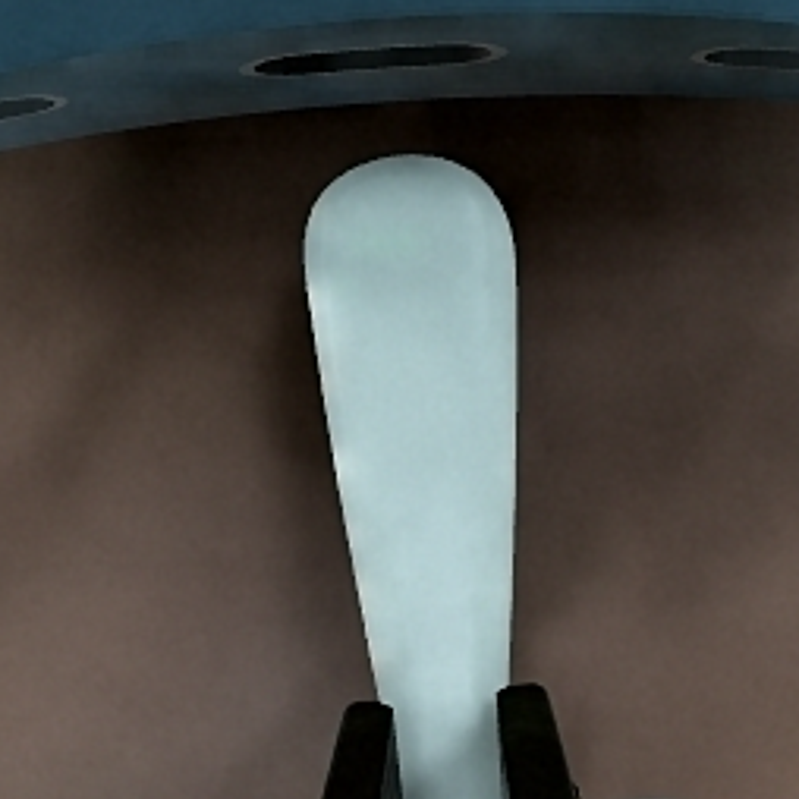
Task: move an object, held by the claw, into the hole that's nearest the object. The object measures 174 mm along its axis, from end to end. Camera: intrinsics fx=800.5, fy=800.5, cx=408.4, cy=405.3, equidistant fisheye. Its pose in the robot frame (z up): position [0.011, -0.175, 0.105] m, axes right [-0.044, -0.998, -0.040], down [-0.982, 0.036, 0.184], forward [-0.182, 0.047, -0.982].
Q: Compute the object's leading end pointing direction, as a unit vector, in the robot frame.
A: [0.98, 0.04, -0.18]
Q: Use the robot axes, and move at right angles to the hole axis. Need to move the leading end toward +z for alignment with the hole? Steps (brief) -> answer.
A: Move to the right ≈ -2.5 mm, along [0.01, -1.00, -0.06]
Move further from the camera ≈ -8.6 mm, along [0.00, 0.06, -1.00]
z: -2.5 × -0.06 + -8.6 × -1.0 = 8.8 mm
=> yes
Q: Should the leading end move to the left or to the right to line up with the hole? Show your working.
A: Leading end at (400, 156), hole at (372, 59)
Gap along the axis ≈ 9.9 mm
Pushed straight in, it lands at (395, 75)
Its miss has a component of 22.3 px to the right
Scale that way ≈ 8.89 px/mm
Offset = 22.3 / 8.89 = 2.5 mm
=> left
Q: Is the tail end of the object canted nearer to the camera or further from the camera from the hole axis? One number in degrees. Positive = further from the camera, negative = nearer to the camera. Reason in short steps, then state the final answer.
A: If it were straight, the object would be seen about 83° from end-on
It's seen about 72° from end-on
Its tail end leans 83 - 72 = 11° nearer to the camera, so its leading end points further from the camera
=> -11
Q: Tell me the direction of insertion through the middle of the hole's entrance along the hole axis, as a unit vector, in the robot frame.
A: [1.00, 0.01, 0.00]
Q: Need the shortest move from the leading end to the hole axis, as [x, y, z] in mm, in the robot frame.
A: [0.0, 2.0, 8.7]
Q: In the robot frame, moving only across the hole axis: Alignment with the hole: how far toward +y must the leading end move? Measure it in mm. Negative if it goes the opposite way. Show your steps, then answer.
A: Move to the right ≈ -2.5 mm, along [0.01, -1.00, -0.06]
Move further from the camera ≈ -8.6 mm, along [0.00, 0.06, -1.00]
y: -2.5 × -1.0 + -8.6 × 0.06 = 2.0 mm
=> 2.0
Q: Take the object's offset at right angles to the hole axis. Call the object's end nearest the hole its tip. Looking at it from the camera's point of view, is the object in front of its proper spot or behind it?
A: behind
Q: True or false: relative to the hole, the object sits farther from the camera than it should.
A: True
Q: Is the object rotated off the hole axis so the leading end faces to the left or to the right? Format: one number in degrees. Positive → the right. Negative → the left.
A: -1
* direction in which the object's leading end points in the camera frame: [-0.08, -1.00, 0.00]
